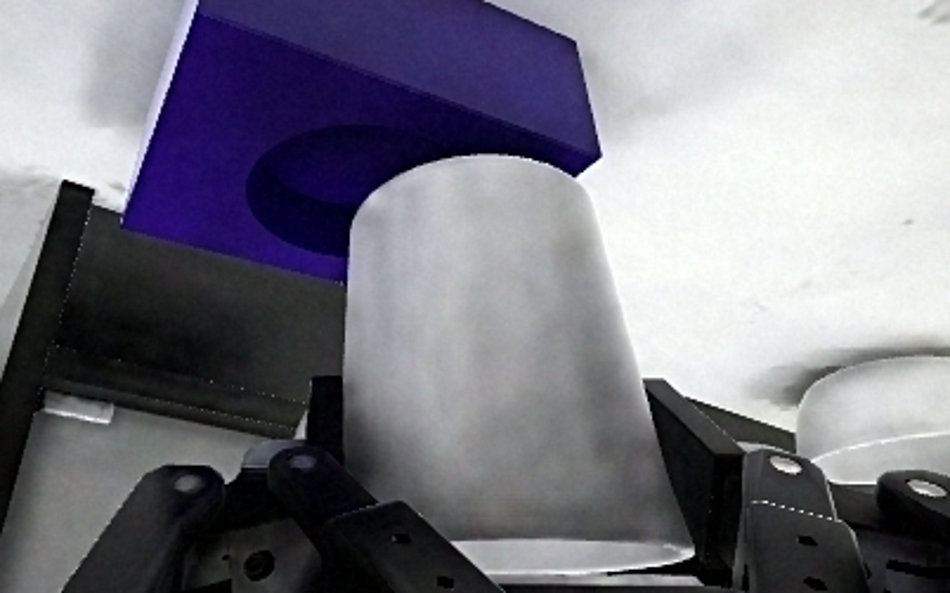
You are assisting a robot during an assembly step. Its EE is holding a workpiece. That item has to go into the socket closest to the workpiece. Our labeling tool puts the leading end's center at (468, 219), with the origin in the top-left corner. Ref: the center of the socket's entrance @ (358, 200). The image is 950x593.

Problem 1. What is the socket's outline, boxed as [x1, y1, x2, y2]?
[245, 125, 473, 257]
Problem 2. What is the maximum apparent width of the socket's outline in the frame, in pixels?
228
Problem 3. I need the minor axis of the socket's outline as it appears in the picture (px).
132
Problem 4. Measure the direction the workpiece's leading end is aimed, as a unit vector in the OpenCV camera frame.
[0.01, -0.86, 0.52]
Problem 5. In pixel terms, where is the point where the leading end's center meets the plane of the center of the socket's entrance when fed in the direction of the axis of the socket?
(465, 181)
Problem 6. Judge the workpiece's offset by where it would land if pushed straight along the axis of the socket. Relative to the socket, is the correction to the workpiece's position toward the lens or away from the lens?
Away from the lens
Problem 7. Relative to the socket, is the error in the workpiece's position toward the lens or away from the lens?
Toward the lens
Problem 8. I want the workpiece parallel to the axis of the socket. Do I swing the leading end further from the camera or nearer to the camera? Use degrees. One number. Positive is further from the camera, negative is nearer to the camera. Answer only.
1
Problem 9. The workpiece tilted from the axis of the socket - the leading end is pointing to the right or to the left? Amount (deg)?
1° left
